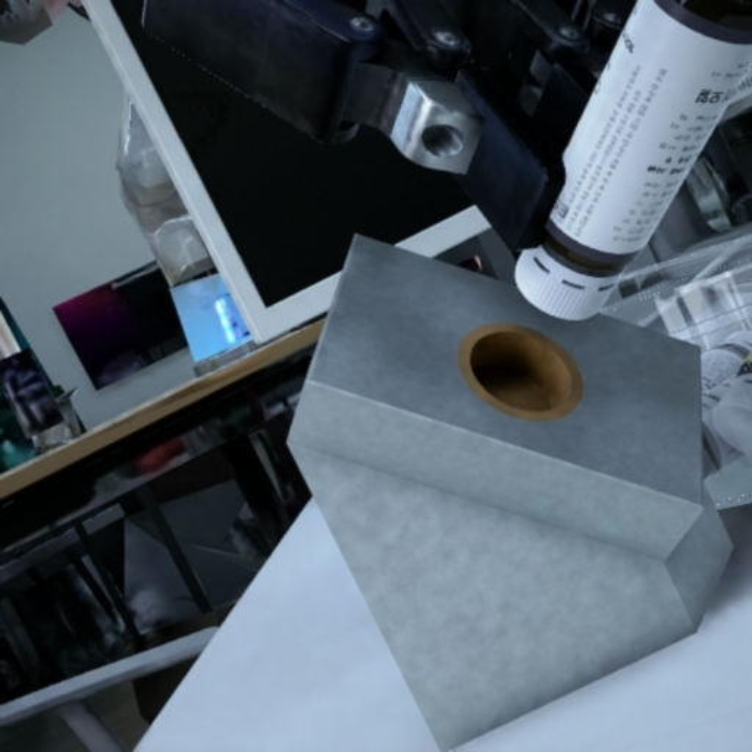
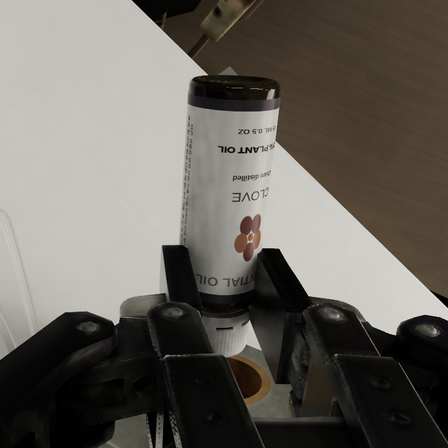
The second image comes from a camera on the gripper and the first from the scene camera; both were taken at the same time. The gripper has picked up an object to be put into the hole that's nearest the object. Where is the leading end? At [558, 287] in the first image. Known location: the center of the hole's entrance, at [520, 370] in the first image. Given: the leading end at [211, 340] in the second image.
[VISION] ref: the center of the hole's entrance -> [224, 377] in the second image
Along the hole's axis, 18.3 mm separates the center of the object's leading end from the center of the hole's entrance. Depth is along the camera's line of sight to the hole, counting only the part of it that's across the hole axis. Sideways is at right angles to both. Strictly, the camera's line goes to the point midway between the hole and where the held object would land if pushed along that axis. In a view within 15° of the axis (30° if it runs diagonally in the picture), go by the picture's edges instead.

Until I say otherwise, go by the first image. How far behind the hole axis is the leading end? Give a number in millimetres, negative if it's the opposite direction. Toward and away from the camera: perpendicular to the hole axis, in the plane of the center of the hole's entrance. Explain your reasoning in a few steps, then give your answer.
The first image: leading end at [558, 287], hole at [520, 370]
The second image: leading end at [211, 340], hole at [224, 377]
Let g be the gap along the axis, d the offset away from the first image's camera, and s the offset to the right in the first image
s ≈ -0.8 mm
In the first image it looks 20.3 mm out along the axis: 0.75 g + 0.67 d = 20.3
In the second image it looks 10.4 mm out along the axis: 0.83 g - 0.45 d + 0.34 s = 10.4
Solving: g = 18.2 mm, d = 9.9 mm
Answer: 9.9

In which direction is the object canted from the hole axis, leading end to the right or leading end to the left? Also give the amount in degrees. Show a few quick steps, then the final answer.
Leading end at [558, 287]
50 mm back along its center line: [654, 103]
If it were straight, that would be at [650, 102]
The difference has a component of 4.7 px to the right
At about 5.19 px/mm, that's 4.7 / 5.19 = 0.9 mm
Its tail end leans asin(0.9 / 50) = 1° that way, so its leading end points to the left
Answer: 1° left
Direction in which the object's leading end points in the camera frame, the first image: [-0.26, 0.66, 0.70]
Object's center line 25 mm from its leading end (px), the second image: [217, 267]
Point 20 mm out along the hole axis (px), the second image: [231, 325]
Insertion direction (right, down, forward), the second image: [-0.04, 0.92, 0.40]
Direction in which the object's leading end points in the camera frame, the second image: [-0.02, 0.92, 0.39]
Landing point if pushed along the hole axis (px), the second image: [206, 389]
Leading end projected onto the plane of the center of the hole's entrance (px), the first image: [530, 343]
